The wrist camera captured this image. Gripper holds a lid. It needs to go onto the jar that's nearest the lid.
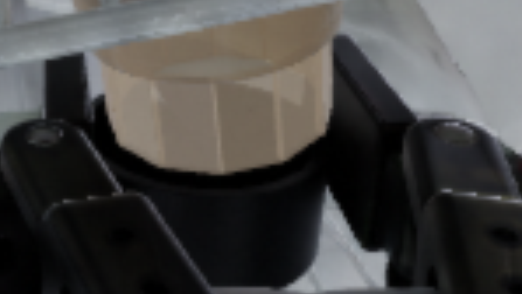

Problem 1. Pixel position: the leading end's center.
[199, 129]

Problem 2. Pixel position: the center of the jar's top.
[217, 108]

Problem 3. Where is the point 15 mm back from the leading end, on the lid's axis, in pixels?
[195, 203]

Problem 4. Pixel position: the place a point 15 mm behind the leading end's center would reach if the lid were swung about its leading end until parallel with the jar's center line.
[206, 198]

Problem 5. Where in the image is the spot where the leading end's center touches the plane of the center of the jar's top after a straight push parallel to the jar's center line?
[197, 109]

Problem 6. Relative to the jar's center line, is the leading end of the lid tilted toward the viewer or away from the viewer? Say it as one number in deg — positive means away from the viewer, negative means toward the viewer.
6

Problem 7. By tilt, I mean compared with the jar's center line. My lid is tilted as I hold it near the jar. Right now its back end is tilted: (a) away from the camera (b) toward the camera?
b

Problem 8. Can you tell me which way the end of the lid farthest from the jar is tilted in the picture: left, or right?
Left
